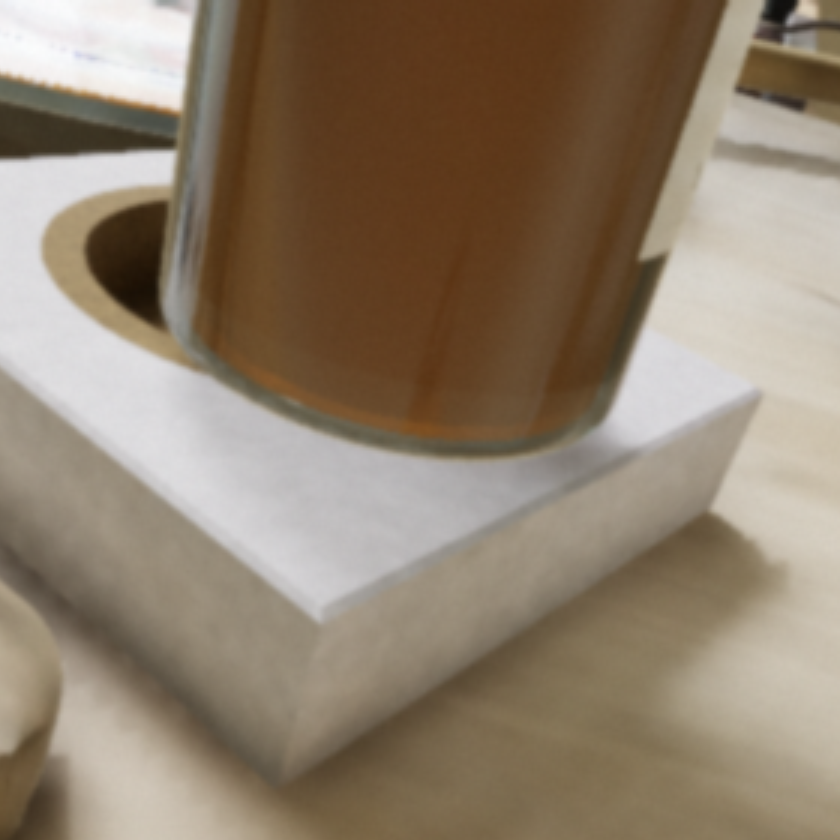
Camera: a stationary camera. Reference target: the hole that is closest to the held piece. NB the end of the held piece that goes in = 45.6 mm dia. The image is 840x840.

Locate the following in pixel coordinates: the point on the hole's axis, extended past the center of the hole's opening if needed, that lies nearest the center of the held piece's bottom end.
(304,247)
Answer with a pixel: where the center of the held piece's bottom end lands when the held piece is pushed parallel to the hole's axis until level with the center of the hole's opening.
(381,385)
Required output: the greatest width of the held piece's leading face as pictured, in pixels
455 px
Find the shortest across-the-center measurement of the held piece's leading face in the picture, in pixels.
192 px
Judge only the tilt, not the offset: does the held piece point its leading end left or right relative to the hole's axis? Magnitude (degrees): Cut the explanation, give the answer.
Right, 1°
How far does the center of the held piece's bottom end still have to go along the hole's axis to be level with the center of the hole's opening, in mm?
4.2 mm
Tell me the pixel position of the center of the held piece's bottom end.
(390,349)
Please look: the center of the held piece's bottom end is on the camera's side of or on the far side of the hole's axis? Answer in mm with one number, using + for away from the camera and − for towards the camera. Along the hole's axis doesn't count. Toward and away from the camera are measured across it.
-20.9
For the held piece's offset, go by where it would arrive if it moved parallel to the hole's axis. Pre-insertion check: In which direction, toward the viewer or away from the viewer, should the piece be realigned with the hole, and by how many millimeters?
Away from the viewer, 20.9 mm
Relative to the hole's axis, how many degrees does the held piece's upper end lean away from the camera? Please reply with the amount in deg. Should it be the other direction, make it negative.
1
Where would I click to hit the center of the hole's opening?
(297,280)
